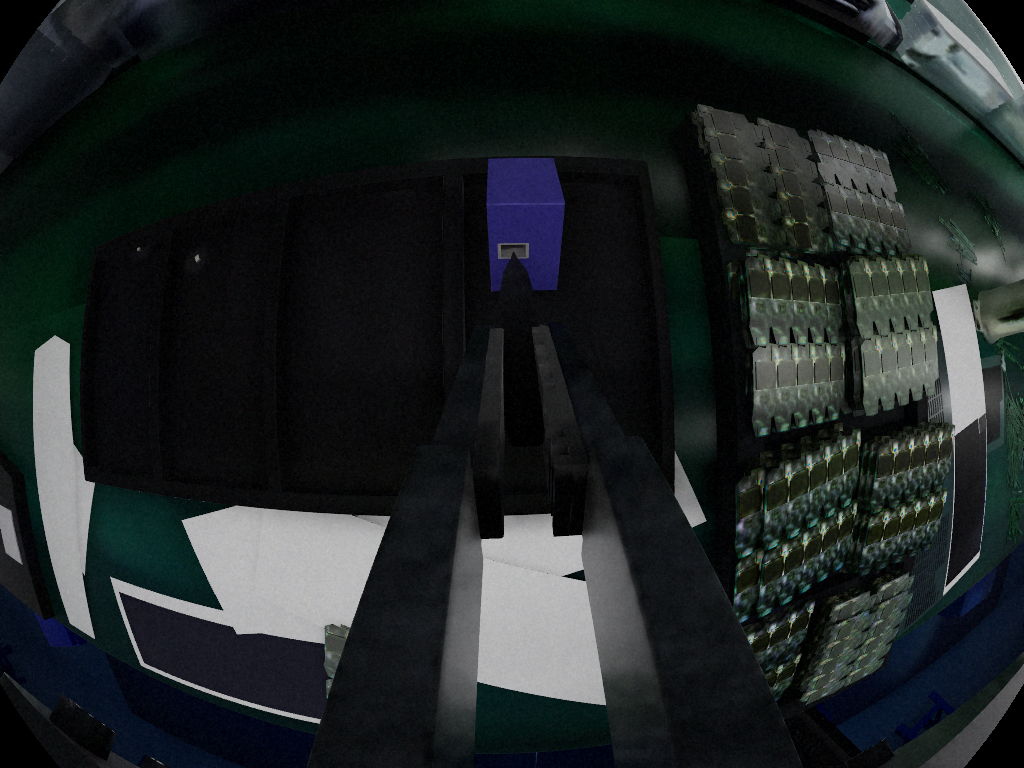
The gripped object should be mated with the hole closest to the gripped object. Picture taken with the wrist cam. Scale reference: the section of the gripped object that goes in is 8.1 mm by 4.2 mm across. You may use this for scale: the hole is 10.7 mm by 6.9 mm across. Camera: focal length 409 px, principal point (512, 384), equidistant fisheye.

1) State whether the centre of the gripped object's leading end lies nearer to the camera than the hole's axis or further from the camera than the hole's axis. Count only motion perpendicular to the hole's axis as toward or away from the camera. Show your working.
Leading end at (513, 253), hole at (513, 250)
Gap along the axis ≈ 5.7 mm
Pushed straight in, it lands at (513, 245)
Its miss has a component of 5.0 px nearer to the camera
Scale that way ≈ 1.83 px/mm
Offset = 5.0 / 1.83 = 2.7 mm
So: nearer
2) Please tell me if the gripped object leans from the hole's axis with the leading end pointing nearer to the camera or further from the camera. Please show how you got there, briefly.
Leading end at (513, 253)
50 mm back along its center line: (514, 292)
If it were straight, that would be at (518, 346)
The difference has a component of 43.8 px nearer to the camera
At about 2.12 px/mm, that's 43.8 / 2.12 = 20.7 mm
Its tail end leans asin(20.7 / 50) = 24° that way, so its leading end points further from the camera
So: further
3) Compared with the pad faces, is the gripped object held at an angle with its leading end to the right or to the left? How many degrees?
right, 1°
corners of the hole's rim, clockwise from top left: (500, 245), (525, 244), (525, 256), (501, 257)
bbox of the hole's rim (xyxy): [500, 244, 525, 257]
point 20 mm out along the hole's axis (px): (514, 281)
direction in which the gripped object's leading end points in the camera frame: [0.00, -0.53, 0.85]
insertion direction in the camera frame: [-0.03, -0.83, 0.56]
